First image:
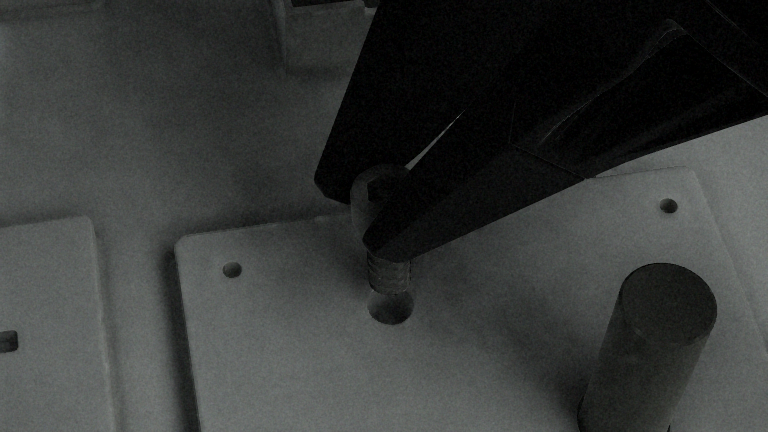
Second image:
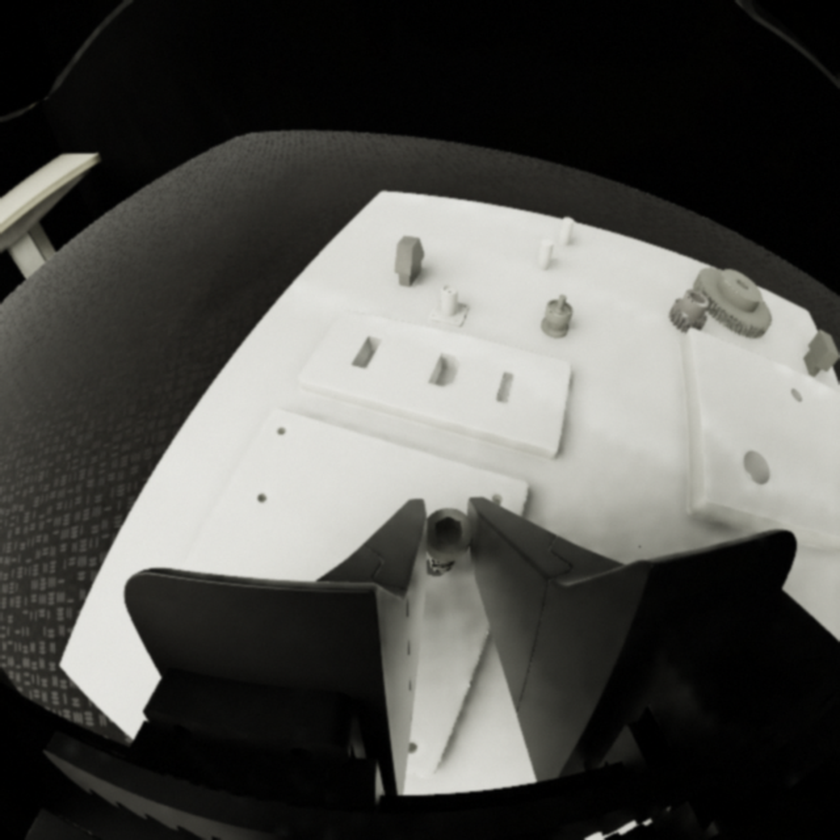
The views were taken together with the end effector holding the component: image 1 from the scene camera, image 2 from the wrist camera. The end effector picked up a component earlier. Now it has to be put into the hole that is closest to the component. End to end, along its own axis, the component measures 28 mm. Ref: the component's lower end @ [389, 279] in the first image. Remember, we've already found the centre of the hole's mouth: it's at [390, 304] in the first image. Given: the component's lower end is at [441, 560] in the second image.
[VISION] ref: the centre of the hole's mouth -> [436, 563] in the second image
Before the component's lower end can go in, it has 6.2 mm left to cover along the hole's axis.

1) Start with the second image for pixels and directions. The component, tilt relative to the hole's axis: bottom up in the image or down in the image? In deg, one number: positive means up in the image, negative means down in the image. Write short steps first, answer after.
Bottom at [441, 560]
20 mm back along its center line: [446, 540]
If it were straight, that would be at [442, 543]
The difference has a component of 3.0 px up in the image
At about 3.47 px/mm, that's 3.0 / 3.47 = 0.9 mm
Its upper end leans asin(0.9 / 20) = 3° that way, so its bottom points down in the image
Answer: -3

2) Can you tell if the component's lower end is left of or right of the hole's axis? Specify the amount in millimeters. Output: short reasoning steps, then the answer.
Bottom at [441, 560], hole at [436, 563]
Gap along the axis ≈ 6.2 mm
Pushed straight in, it lands at [441, 564]
Its miss has a component of 5.0 px right
Scale that way ≈ 3.01 px/mm
Offset = 5.0 / 3.01 = 1.7 mm
Answer: Right, 1.7 mm

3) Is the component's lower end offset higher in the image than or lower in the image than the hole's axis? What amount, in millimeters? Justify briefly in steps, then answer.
Bottom at [441, 560], hole at [436, 563]
Gap along the axis ≈ 6.2 mm
Pushed straight in, it lands at [441, 564]
Its miss has a component of 1.7 px down in the image
Scale that way ≈ 2.87 px/mm
Offset = 1.7 / 2.87 = 0.6 mm
Answer: Lower, 0.6 mm

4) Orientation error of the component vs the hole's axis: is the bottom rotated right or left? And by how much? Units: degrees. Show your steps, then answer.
Bottom at [441, 560]
20 mm back along its center line: [446, 540]
If it were straight, that would be at [442, 543]
The difference has a component of 4.0 px right
At about 3.67 px/mm, that's 4.0 / 3.67 = 1.1 mm
Its upper end leans asin(1.1 / 20) = 3° that way, so its bottom points left
Answer: Left, 3°
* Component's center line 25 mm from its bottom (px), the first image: [386, 201]
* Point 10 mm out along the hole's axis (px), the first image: [392, 276]
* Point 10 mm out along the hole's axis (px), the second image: [436, 555]
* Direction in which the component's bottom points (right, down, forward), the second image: [-0.02, 0.59, 0.81]
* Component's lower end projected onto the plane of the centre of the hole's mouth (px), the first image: [388, 296]
